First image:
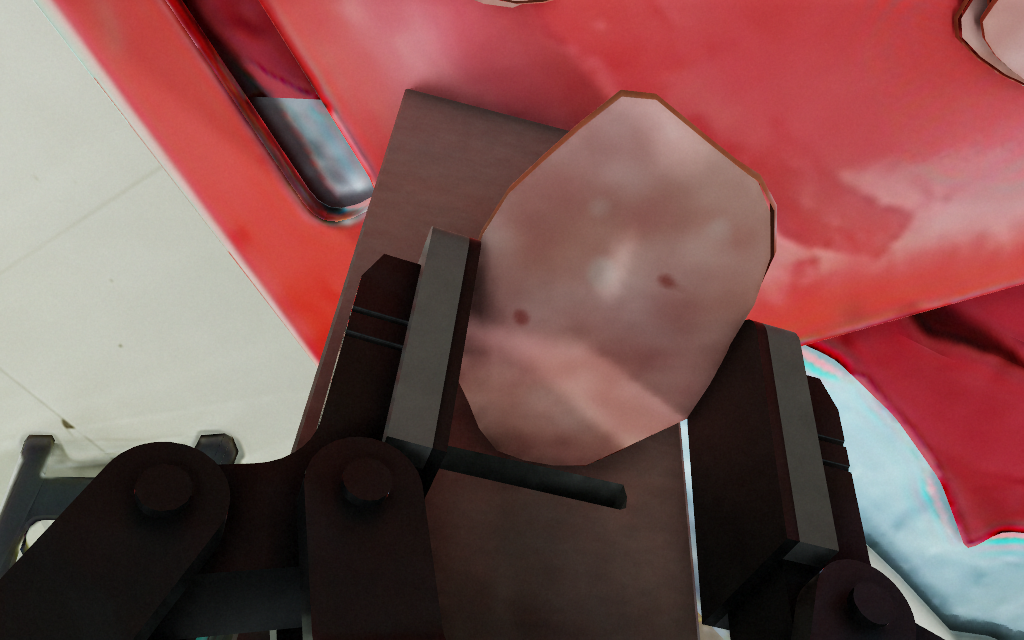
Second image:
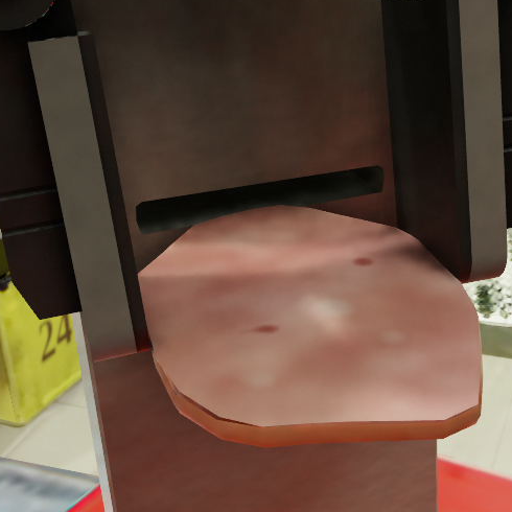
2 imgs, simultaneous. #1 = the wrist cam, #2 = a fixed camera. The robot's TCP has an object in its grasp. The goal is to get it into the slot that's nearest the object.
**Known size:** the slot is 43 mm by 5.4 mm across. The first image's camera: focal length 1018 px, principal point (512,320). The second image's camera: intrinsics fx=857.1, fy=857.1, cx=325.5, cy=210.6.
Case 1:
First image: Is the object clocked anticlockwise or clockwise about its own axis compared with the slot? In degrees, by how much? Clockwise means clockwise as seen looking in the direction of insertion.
3.0° anticlockwise
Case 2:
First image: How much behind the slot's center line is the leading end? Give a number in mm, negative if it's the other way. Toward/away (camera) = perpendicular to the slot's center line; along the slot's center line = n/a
3
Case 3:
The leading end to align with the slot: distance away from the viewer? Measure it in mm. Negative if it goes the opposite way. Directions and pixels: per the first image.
-3
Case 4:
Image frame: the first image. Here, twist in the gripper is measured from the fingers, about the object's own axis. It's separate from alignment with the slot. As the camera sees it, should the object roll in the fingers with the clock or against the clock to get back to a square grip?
with the clock
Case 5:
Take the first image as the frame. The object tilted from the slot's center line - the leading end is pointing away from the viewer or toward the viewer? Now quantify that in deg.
1.1° toward
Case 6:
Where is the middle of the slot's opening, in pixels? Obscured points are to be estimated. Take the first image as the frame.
(497,469)
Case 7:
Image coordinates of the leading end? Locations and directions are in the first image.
(539,460)
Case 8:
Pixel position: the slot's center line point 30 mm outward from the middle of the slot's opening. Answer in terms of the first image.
(548,330)
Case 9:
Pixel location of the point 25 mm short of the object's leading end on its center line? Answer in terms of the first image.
(586,344)
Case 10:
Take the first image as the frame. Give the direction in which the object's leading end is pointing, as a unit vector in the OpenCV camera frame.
[-0.25, 0.75, 0.61]
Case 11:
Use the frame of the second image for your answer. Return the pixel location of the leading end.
(234,218)
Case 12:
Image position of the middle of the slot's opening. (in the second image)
(266,197)
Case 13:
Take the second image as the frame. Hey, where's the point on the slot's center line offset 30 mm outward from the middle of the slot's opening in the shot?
(332,261)
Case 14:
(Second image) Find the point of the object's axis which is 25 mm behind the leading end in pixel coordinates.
(282,279)
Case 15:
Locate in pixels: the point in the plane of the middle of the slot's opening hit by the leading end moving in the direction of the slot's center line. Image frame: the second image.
(230,214)
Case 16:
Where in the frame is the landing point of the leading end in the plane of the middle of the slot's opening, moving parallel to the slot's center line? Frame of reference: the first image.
(535,468)
